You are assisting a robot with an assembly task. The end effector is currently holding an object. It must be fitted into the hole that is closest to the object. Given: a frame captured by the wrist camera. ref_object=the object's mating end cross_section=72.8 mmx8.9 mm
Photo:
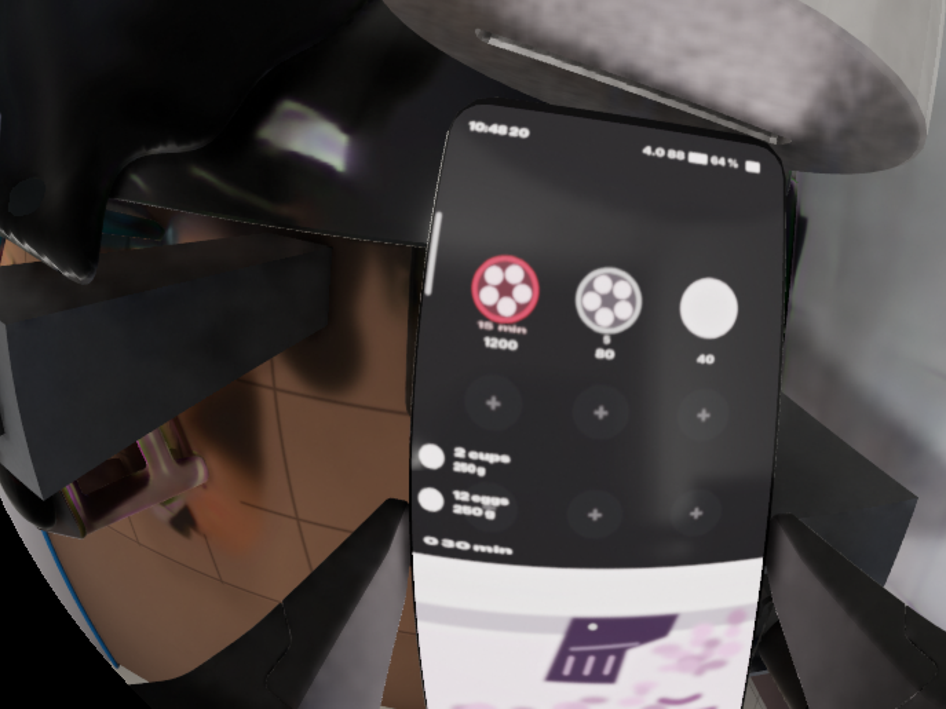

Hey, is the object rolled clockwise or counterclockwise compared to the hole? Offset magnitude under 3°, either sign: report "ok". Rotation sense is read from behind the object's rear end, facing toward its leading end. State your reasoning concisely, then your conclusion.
Across its leading end, its midline runs from (477, 97) to (763, 142)
Matched to the hole, that would run from (477, 96) to (762, 142)
So it's rolled about 1° counterclockwise
Answer: ok
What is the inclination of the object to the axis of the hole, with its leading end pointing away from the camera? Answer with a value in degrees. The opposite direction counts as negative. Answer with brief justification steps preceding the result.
If it were straight, the object would be seen about 79° from end-on
It's seen about 66° from end-on
Its rear end leans 79 - 66 = 13° closer to the camera, so its leading end points farther from the camera
Answer: 13
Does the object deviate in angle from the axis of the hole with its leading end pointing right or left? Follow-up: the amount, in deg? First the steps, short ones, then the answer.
Leading end at (626, 119)
50 mm back along its center line: (605, 360)
If it were straight, that would be at (556, 341)
The difference has a component of 48.9 px right
At about 4.93 px/mm, that's 48.9 / 4.93 = 9.9 mm
Its rear end leans asin(9.9 / 50) = 11° that way, so its leading end points left
Answer: Left, 11°
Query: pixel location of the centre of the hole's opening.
(636, 88)
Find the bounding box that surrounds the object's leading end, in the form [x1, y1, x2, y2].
[475, 89, 771, 147]
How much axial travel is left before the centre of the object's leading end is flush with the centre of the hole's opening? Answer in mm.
7.2 mm
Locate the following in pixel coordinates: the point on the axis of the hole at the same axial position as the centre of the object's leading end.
(625, 119)
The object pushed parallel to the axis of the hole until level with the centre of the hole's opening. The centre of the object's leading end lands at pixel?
(636, 88)
